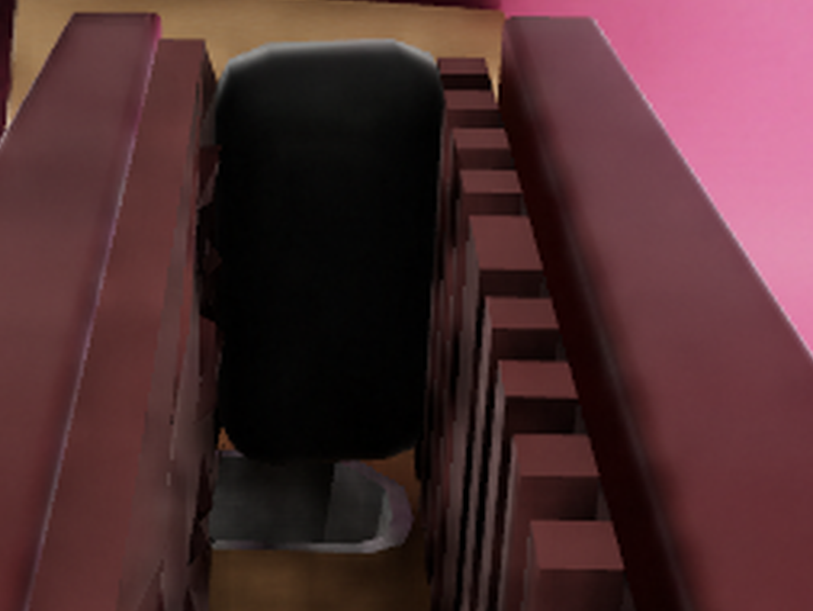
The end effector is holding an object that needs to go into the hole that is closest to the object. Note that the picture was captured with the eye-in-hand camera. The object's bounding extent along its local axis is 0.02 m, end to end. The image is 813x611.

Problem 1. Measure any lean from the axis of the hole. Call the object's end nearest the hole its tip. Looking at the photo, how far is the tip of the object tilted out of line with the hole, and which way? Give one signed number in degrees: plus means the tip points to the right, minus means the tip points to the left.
6°
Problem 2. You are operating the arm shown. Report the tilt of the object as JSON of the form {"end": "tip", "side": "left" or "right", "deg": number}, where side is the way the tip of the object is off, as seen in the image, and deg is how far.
{"end": "tip", "side": "right", "deg": 6}
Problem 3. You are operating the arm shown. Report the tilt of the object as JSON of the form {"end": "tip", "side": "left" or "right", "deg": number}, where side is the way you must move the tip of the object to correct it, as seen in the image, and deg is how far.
{"end": "tip", "side": "left", "deg": 6}
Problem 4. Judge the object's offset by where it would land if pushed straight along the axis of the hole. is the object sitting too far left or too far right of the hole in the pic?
too far right
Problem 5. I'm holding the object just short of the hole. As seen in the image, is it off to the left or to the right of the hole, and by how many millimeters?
To the right, 1.7 mm
